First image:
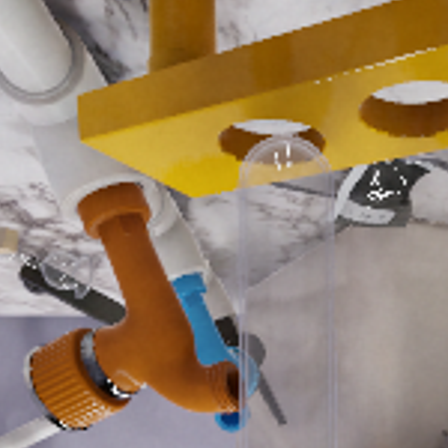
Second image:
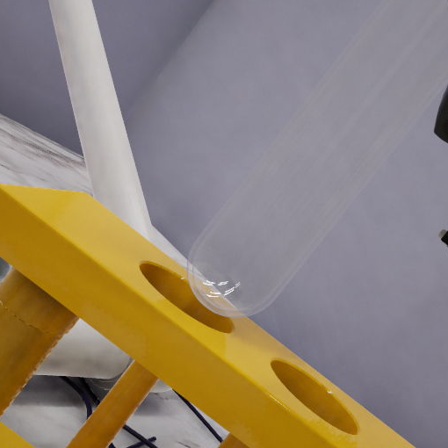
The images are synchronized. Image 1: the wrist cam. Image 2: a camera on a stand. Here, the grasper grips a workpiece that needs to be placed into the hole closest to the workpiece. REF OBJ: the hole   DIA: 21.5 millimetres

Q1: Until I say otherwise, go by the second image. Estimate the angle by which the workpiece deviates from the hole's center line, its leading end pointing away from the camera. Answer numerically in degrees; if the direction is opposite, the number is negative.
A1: 0
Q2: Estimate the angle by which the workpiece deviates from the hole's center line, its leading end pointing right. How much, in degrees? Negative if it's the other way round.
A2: 0
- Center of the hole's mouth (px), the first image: (272, 144)
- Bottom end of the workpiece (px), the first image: (285, 139)
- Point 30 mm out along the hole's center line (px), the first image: (274, 289)
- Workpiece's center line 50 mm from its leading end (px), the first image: (288, 385)
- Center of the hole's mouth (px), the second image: (188, 296)
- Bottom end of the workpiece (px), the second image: (206, 306)
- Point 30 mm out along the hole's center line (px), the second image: (281, 175)
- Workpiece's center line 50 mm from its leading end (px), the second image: (363, 106)
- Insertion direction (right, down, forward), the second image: [-0.62, 0.78, 0.08]
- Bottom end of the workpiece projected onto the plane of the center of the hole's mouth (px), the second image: (205, 308)
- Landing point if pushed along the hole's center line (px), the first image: (285, 137)
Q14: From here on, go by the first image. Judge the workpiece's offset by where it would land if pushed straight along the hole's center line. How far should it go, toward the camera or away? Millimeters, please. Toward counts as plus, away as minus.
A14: -3.3 mm
